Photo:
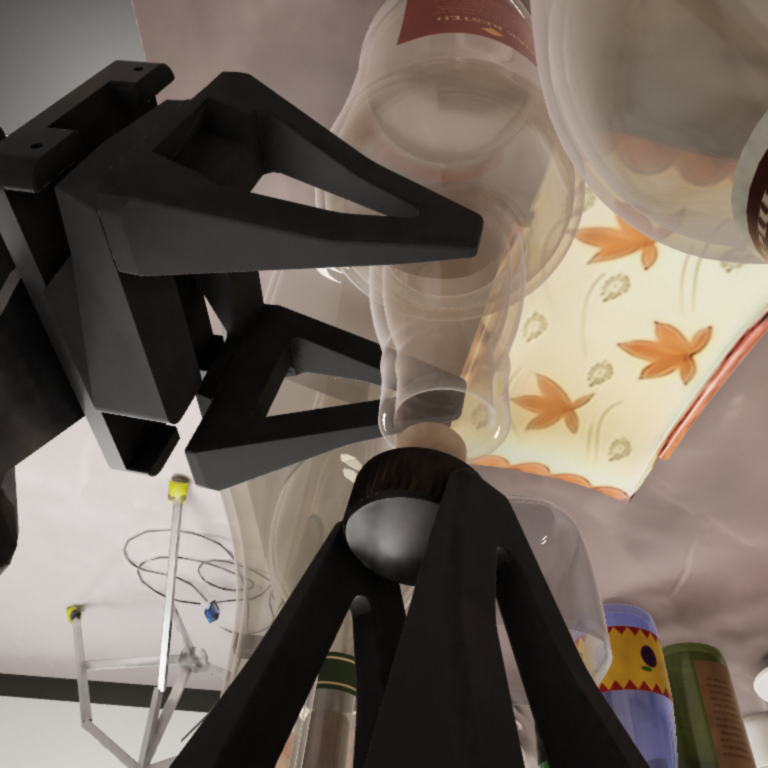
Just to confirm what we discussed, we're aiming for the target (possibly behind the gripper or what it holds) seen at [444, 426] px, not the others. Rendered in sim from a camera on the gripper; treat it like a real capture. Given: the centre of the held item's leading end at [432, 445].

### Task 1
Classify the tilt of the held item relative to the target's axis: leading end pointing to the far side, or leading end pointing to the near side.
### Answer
Far side
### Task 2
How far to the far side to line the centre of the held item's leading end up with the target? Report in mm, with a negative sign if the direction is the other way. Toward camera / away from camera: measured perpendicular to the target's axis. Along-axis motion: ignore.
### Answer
+0.3
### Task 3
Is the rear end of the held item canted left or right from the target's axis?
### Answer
Left
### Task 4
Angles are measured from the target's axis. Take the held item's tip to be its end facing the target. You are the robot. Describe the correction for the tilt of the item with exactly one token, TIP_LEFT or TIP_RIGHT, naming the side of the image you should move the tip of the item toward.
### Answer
TIP_LEFT
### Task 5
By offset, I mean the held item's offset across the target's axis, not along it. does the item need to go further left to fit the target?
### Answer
no
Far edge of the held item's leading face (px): [431, 470]
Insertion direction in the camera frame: [0.08, -0.70, 0.71]
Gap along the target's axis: 6.2 mm
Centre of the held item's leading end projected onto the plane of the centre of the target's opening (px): [433, 425]
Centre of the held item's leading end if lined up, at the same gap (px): [443, 447]
